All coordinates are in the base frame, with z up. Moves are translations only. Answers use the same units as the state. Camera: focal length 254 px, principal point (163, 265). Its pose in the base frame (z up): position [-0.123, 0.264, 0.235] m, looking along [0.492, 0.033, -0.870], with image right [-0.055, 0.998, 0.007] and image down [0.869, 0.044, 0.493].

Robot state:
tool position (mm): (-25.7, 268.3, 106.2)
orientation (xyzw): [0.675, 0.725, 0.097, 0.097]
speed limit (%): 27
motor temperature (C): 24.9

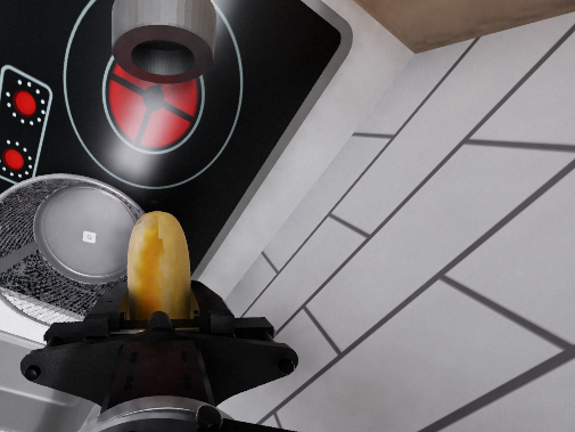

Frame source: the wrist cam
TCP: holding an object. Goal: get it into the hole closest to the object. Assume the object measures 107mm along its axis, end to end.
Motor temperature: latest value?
24.9 C
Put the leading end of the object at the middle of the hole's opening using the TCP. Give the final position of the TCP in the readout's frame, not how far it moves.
(-93.3, 268.1, 93.5)
